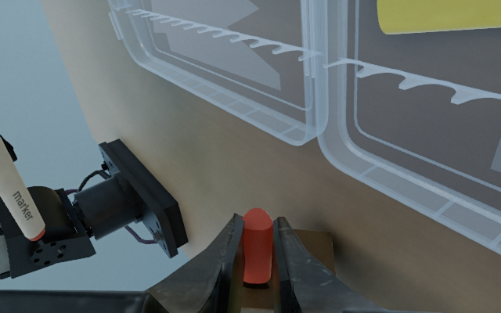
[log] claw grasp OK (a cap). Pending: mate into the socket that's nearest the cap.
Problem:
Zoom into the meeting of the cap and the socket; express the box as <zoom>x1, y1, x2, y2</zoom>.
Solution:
<zoom>190, 163, 340, 313</zoom>
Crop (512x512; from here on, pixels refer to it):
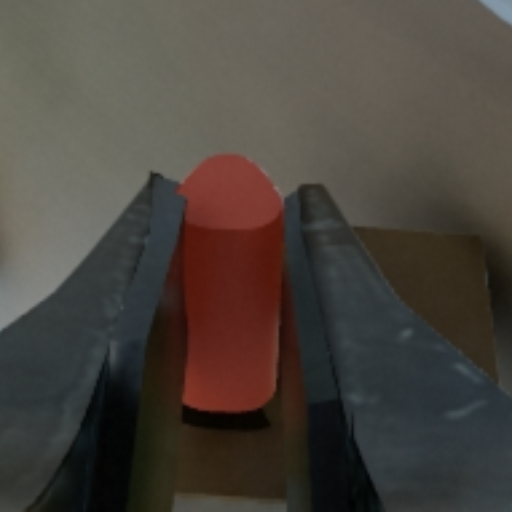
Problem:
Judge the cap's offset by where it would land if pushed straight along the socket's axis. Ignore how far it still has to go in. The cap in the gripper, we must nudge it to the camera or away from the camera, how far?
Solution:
Away from the camera, 3.3 mm.
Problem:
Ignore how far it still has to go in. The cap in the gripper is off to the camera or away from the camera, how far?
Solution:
To the camera, 3.3 mm.
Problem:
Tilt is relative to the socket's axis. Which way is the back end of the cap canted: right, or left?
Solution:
It's canted left.
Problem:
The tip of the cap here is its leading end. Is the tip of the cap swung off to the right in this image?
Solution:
Yes.
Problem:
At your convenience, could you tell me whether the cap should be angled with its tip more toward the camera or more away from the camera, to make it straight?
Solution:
Away
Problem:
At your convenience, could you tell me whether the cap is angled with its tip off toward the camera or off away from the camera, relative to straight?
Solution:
Toward
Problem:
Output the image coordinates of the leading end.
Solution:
(223, 372)
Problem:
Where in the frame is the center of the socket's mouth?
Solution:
(224, 369)
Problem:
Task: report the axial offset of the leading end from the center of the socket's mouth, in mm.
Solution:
6.3
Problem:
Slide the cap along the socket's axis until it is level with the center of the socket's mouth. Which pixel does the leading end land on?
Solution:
(218, 393)
